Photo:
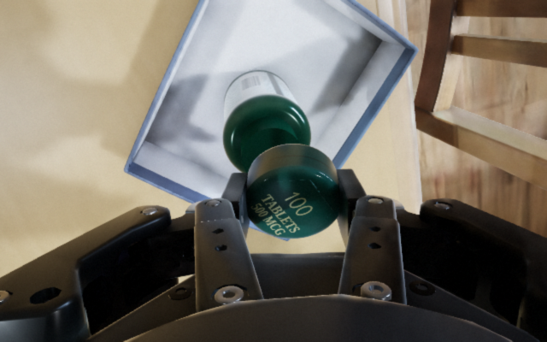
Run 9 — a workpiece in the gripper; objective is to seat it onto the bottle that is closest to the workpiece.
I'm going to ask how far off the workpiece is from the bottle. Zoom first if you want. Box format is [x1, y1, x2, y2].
[170, 60, 350, 240]
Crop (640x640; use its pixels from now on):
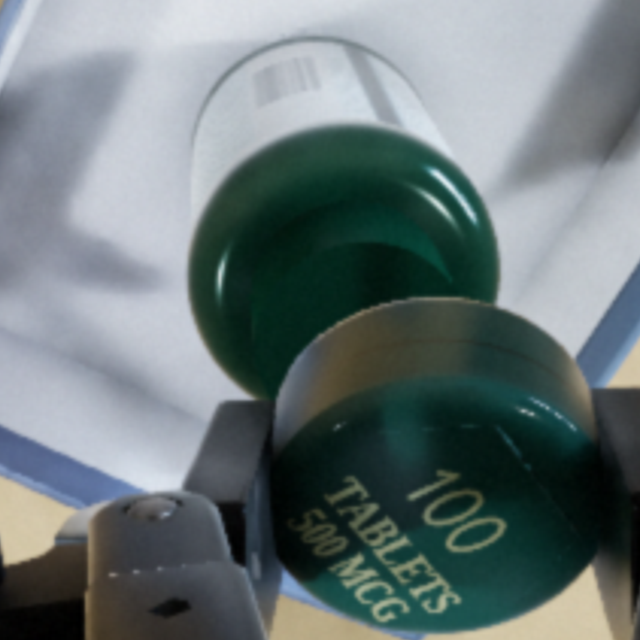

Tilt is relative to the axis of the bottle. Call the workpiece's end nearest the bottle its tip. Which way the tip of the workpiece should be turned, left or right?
It should be turned to the left.

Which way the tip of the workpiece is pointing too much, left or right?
It points too much to the right.
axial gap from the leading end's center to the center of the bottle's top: 28.9 mm
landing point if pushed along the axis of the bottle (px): (402, 336)
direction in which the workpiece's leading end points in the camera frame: [0.01, -0.62, 0.78]
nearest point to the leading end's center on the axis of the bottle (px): (385, 435)
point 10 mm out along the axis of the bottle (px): (369, 373)
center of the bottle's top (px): (362, 344)
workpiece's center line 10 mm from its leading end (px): (435, 479)
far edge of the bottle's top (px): (390, 437)
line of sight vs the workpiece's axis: 39.7°
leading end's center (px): (432, 425)

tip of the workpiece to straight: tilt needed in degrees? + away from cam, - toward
+11.2°

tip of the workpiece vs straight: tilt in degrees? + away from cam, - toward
-11.2°
